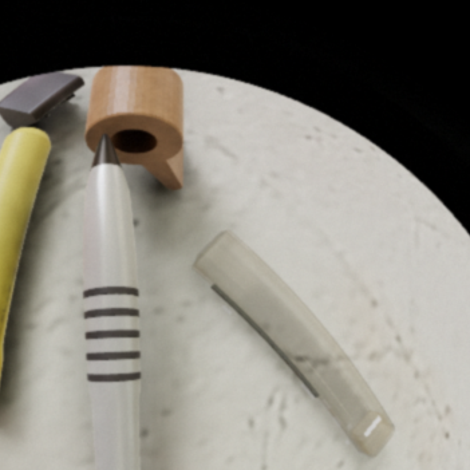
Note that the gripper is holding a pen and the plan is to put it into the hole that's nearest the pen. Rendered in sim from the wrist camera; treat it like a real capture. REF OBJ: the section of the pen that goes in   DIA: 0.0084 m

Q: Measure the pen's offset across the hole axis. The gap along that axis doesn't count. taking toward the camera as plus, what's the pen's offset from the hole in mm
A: +5 mm
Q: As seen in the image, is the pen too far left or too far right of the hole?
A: Too far left
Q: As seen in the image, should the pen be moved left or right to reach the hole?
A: Right
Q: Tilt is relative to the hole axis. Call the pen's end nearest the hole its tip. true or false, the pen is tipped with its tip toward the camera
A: true
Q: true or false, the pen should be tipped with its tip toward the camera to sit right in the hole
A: false
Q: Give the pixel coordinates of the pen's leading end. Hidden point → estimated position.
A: [105, 133]
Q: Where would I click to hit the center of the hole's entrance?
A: [134, 141]
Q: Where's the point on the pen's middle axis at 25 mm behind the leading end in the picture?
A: [108, 236]
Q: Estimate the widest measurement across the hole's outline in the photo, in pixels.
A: 47
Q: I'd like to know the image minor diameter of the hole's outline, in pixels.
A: 24
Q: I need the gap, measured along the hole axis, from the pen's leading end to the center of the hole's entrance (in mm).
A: 2
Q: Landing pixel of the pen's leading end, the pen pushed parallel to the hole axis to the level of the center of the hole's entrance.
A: [105, 128]
